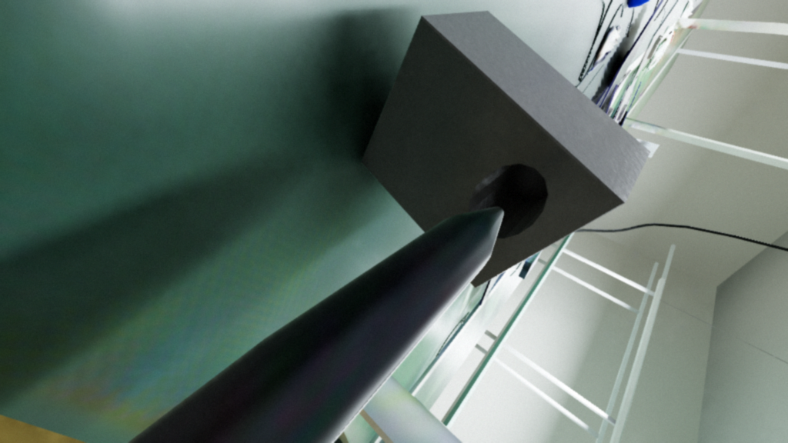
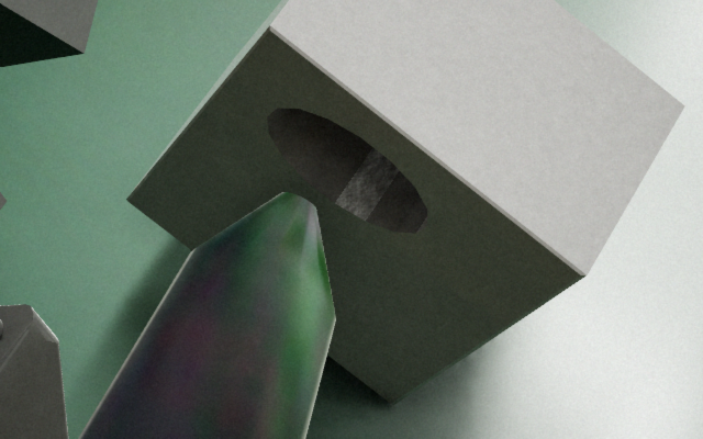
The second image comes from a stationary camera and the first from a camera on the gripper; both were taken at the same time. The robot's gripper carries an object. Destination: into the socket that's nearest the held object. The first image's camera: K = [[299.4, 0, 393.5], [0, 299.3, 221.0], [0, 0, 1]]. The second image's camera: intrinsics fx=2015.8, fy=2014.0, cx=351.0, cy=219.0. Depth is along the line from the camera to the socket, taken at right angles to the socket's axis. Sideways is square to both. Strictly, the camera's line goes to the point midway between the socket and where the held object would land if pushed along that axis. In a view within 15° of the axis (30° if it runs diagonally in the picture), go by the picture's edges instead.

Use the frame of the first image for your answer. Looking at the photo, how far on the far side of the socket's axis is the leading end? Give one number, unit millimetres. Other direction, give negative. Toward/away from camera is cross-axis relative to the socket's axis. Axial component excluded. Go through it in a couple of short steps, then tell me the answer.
The first image: leading end at x=496, y=213, socket at x=503, y=204
The second image: leading end at x=298, y=202, socket at x=347, y=171
Let g be the gap along the axis, d the offset away from the first image's camera, and s the offset downward in the first image
s ≈ 0.7 mm
In the first image it looks 4.0 mm out along the axis: 0.59 g + 0.81 d = 4.0
In the second image it looks 10.5 mm out along the axis: 0.84 g + 0.03 d - 0.54 s = 10.5
Solving: g = 13.1 mm, d = -4.6 mm
Answer: -4.6
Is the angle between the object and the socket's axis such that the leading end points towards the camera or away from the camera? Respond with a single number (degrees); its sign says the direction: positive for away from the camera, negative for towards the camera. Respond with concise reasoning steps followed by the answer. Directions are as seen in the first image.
If it were straight, the object would be seen about 38° from end-on
It's seen about 49° from end-on
Its tail end leans 49 - 38 = 11° away from the camera, so its leading end points towards the camera
Answer: -11
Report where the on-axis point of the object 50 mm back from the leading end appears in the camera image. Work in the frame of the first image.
x=393, y=305
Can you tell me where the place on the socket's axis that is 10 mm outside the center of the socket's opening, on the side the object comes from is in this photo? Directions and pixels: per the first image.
x=491, y=215
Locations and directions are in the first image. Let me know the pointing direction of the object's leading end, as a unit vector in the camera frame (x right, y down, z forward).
[0.73, -0.53, 0.43]
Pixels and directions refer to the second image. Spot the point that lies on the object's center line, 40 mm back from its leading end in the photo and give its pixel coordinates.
x=226, y=373
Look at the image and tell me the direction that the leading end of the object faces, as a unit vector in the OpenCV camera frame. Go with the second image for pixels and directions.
[0.33, -0.81, 0.48]
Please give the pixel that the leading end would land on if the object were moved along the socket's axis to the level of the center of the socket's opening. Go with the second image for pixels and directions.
x=330, y=156
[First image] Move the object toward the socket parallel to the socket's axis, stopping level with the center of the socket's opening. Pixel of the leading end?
x=512, y=198
